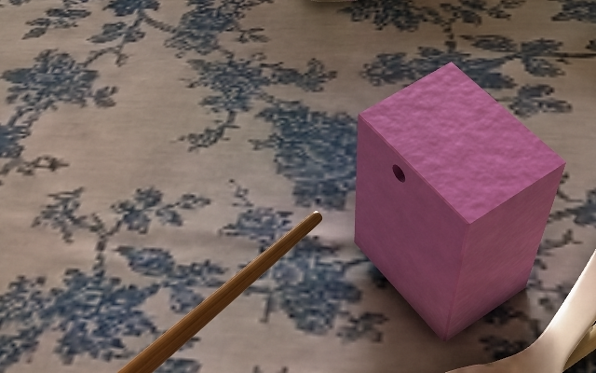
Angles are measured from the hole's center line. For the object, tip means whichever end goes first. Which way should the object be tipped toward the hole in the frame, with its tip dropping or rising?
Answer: dropping
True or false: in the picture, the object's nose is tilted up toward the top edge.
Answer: True
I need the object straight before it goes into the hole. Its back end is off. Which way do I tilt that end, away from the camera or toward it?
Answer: Toward the camera.
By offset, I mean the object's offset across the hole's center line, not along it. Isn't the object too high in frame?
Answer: Yes
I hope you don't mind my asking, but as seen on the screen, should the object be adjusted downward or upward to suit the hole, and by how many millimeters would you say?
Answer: Downward, 1.3 mm
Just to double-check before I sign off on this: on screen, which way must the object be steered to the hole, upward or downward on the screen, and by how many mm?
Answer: Downward, 1.3 mm
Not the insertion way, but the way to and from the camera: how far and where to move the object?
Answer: 2.7 mm farther from the camera
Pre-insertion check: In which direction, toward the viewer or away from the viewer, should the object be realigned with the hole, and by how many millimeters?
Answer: Away from the viewer, 2.7 mm
